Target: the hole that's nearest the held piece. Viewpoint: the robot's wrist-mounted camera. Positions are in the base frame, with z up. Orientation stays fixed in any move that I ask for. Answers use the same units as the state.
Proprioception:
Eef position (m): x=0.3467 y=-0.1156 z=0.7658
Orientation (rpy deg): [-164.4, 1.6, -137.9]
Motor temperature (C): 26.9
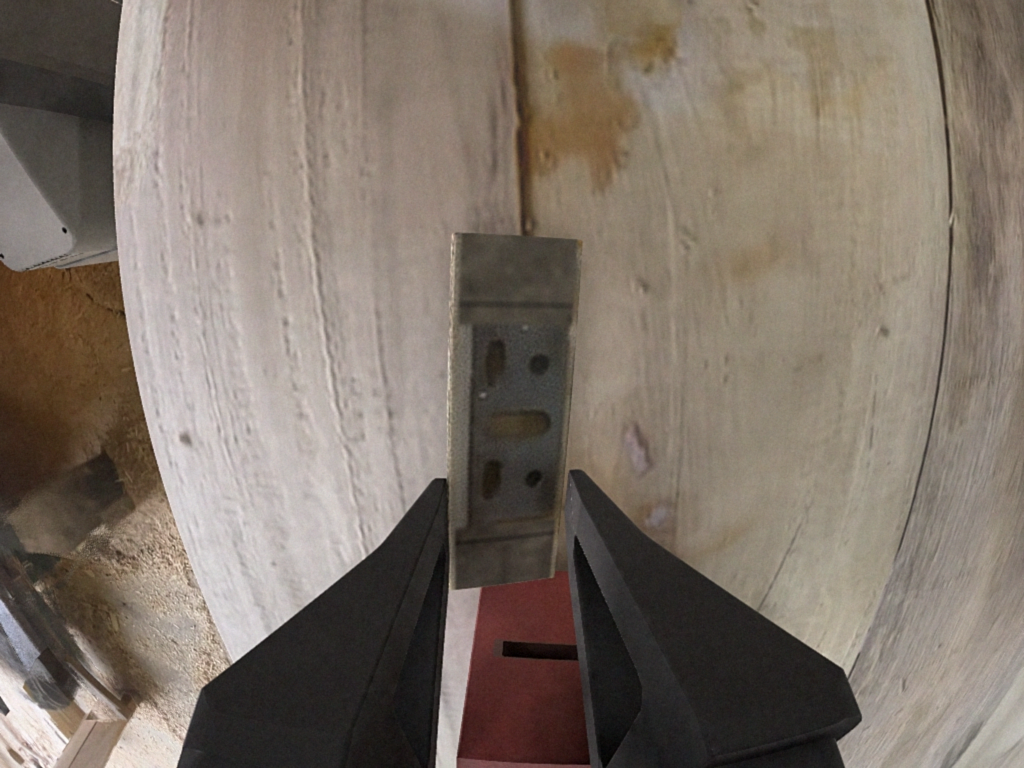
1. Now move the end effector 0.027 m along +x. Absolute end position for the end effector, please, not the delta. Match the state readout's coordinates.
x=0.3737 y=-0.1156 z=0.7658
